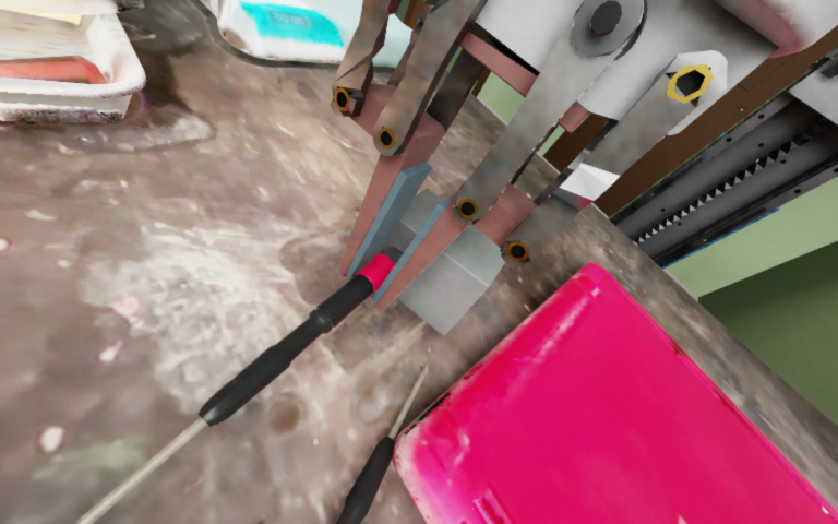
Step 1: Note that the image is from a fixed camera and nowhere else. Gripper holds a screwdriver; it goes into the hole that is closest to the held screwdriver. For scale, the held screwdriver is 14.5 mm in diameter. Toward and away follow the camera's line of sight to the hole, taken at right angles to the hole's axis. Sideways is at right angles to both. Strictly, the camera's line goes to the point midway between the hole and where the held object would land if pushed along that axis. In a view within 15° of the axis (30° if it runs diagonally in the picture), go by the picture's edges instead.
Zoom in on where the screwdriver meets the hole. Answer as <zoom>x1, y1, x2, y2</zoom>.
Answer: <zoom>300, 210, 440, 350</zoom>
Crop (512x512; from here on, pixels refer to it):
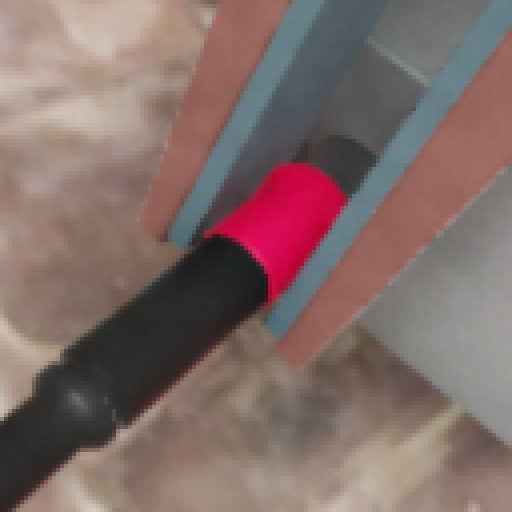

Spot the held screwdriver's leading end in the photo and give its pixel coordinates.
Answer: (312, 206)

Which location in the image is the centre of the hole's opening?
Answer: (351, 183)

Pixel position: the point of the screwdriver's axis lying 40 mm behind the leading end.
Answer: (87, 396)

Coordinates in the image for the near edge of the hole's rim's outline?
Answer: (379, 159)

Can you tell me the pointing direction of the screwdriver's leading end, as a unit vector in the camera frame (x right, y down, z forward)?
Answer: [0.52, -0.50, 0.69]

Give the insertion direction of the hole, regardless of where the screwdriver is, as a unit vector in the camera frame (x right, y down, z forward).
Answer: [0.53, -0.50, 0.68]

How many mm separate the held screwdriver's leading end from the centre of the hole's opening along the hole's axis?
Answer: 9 mm

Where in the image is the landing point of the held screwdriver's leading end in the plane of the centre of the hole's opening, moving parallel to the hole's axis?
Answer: (353, 172)

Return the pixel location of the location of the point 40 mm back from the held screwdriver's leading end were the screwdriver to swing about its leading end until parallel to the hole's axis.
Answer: (83, 396)

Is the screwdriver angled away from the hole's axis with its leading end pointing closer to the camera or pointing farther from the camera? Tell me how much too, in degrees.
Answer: farther, 1.0°

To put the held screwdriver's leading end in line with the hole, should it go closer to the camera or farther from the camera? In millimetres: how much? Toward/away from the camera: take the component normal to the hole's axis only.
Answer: farther, 2 mm

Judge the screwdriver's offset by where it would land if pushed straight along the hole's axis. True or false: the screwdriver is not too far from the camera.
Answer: True
